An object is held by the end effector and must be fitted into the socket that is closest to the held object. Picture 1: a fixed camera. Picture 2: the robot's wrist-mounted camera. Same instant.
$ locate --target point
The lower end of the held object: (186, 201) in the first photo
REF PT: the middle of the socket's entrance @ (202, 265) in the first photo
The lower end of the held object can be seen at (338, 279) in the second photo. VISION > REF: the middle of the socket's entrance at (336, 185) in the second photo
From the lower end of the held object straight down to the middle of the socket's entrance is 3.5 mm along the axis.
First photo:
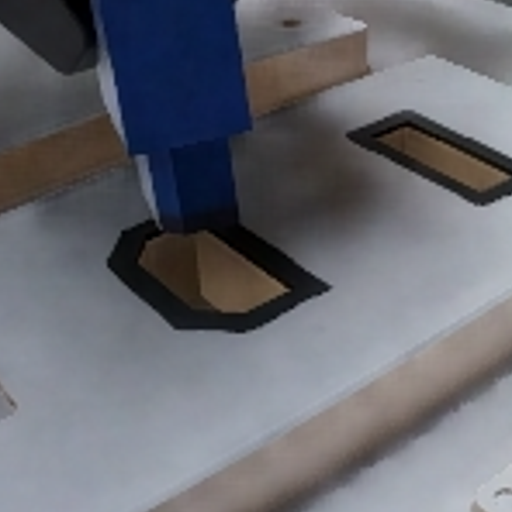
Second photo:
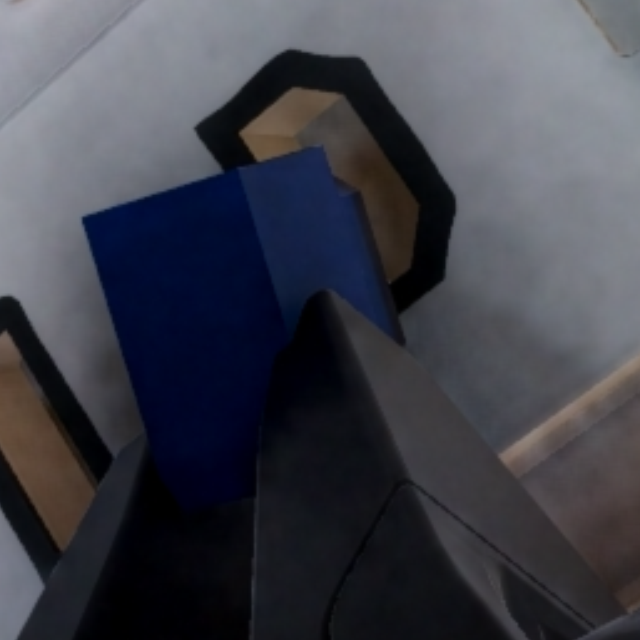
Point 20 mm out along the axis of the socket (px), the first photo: (186, 91)
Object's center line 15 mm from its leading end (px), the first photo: (164, 71)
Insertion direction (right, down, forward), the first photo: [0.07, 0.81, 0.59]
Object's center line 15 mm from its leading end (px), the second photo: (268, 313)
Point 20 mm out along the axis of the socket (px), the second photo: (221, 185)
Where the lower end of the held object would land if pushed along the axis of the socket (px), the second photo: (355, 277)
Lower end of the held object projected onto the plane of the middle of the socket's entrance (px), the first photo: (189, 228)

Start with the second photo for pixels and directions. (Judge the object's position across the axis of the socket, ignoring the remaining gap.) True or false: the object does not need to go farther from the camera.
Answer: False

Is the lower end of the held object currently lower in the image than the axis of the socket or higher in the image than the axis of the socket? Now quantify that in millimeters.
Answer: Lower, 7.6 mm

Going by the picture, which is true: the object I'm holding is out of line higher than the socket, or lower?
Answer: lower

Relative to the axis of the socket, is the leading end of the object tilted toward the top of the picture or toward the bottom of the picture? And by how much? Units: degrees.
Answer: Up, 6.9°

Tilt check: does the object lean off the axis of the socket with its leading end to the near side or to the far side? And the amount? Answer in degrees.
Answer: Far side, 4.0°

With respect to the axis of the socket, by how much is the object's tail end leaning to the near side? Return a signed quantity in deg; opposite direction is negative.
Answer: 4.0

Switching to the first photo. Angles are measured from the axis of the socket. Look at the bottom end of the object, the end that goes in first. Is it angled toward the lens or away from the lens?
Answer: toward

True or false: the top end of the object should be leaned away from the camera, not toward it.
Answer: False

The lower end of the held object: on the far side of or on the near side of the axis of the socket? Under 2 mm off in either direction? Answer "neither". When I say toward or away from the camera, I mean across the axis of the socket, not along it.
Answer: Far side

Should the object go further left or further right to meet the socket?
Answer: right
